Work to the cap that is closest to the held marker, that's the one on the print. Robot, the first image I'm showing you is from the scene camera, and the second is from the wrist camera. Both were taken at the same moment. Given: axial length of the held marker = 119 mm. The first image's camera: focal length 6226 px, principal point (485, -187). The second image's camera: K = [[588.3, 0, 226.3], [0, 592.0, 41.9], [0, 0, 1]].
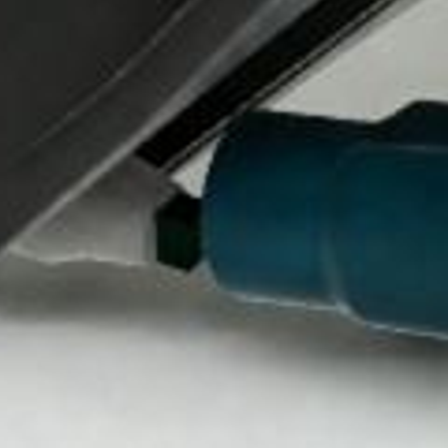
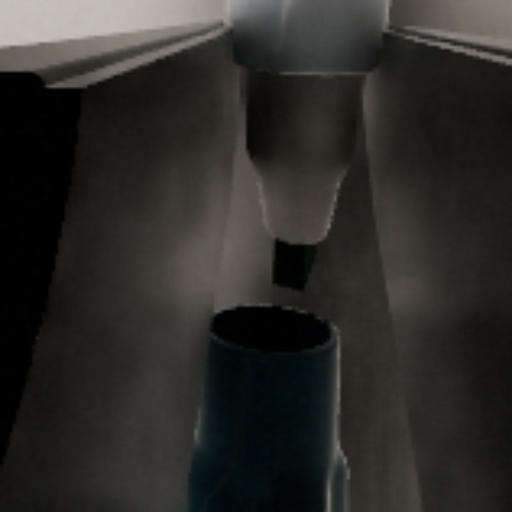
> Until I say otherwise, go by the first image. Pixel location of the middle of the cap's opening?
(249, 203)

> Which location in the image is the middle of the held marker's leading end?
(224, 238)

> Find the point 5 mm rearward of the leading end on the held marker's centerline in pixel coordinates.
(169, 218)

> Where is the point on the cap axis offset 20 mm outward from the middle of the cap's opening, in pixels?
(23, 176)

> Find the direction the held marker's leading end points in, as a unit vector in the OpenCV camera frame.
[0.85, 0.27, -0.45]

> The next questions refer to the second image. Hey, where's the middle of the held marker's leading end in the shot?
(292, 281)

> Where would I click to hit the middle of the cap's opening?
(269, 326)

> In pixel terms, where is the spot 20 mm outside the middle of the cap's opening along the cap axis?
(277, 125)

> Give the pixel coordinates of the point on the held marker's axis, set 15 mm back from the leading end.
(298, 143)

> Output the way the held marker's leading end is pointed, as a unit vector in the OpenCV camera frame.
[-0.03, 1.00, 0.09]

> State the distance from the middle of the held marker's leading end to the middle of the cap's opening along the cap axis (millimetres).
3.6

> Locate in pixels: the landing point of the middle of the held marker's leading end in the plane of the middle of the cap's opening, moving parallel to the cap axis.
(291, 316)

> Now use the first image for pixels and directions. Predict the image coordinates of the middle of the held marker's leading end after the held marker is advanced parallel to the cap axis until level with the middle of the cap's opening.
(265, 244)

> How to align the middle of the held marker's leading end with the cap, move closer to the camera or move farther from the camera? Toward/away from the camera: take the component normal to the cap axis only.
Closer

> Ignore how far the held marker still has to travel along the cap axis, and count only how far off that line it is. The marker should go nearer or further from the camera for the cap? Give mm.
Nearer, 3.1 mm.

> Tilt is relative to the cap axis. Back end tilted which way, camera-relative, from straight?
Toward the camera.

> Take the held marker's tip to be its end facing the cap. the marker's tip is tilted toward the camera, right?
no

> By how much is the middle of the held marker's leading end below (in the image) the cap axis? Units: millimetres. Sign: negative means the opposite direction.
2.8

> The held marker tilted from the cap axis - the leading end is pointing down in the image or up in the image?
Down

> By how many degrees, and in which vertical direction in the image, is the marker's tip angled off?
11° down
